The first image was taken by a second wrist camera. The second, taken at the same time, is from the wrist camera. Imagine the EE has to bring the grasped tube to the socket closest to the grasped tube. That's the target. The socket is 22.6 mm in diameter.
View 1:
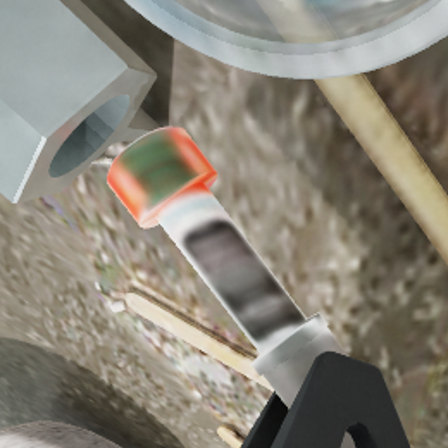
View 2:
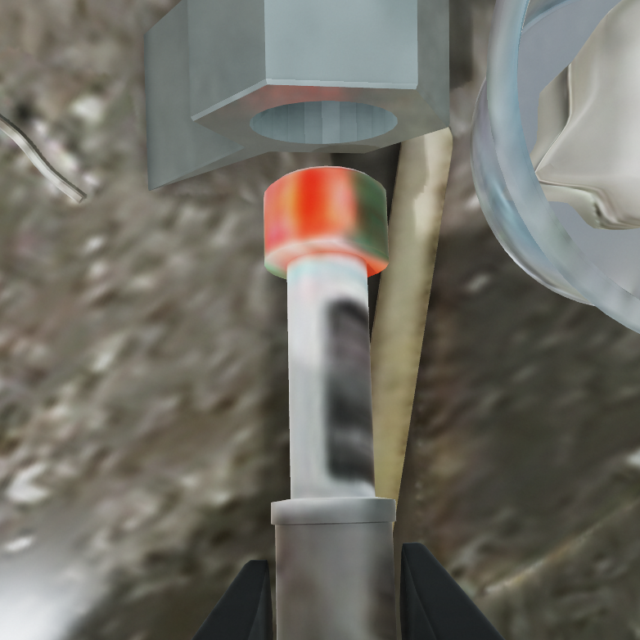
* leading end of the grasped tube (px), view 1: (143, 152)
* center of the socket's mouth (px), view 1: (90, 136)
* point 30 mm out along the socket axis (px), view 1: (202, 237)
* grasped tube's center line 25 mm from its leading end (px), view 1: (215, 246)
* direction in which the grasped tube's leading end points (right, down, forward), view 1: [-0.60, -0.80, -0.06]
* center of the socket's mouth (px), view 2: (323, 124)
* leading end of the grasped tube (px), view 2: (324, 190)
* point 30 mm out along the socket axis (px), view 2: (326, 319)
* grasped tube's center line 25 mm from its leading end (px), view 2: (328, 339)
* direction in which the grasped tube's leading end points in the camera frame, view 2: [-0.03, -0.98, 0.18]
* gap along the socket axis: 8.8 mm
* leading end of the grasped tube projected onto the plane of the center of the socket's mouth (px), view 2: (323, 135)
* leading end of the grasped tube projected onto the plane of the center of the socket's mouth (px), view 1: (110, 122)
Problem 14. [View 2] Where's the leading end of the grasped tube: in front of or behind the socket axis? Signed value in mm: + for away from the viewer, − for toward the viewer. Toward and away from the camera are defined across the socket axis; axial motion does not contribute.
6.2
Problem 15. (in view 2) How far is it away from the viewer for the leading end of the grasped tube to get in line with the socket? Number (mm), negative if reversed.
-6.2
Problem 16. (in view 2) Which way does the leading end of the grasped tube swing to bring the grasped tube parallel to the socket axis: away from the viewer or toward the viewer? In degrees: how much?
13.6 degrees toward
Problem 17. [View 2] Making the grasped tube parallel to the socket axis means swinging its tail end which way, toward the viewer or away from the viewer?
away
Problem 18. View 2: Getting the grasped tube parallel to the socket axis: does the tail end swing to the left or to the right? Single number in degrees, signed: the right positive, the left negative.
-0.6
